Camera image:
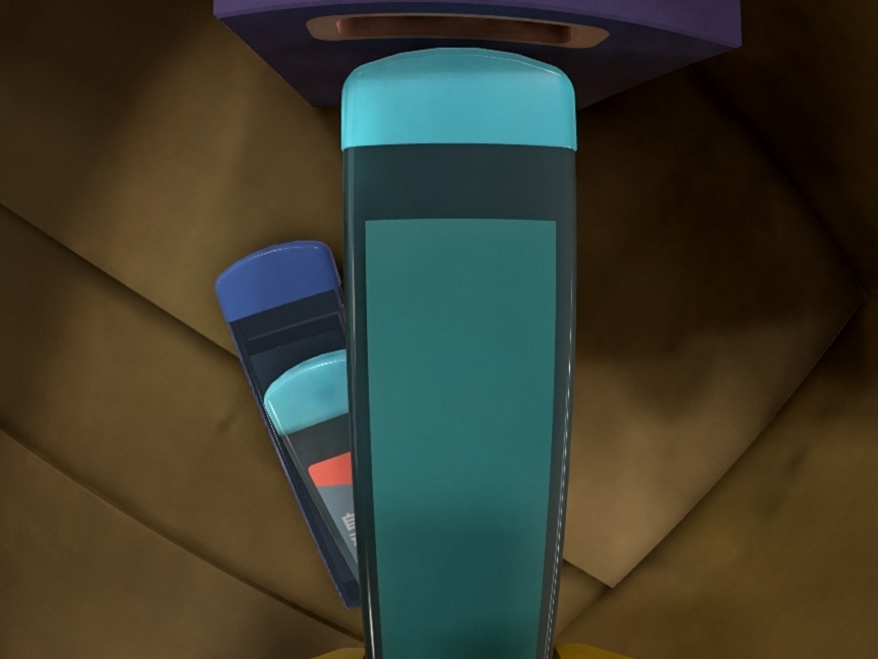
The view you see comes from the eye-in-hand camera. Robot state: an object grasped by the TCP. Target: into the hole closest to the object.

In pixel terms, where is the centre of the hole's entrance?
x=458, y=27

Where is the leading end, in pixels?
x=457, y=55

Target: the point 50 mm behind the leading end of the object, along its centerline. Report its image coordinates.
x=460, y=406

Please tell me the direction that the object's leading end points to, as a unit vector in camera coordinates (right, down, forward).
[-0.01, -0.96, -0.27]

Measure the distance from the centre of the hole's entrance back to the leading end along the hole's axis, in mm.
3.7 mm

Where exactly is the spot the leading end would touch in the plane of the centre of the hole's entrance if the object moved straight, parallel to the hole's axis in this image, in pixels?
x=457, y=32

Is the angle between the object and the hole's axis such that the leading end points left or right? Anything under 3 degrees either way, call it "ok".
ok

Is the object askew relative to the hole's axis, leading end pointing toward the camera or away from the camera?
Away

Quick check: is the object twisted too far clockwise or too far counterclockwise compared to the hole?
counterclockwise

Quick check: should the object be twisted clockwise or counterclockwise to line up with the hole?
clockwise

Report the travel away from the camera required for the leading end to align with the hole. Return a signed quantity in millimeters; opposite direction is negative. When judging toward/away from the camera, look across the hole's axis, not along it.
-2.6

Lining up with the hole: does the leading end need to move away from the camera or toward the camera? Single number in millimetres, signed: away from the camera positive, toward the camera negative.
-2.6

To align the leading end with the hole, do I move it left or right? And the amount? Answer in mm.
Right, 0.2 mm

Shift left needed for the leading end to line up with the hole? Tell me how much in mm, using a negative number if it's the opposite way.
-0.2
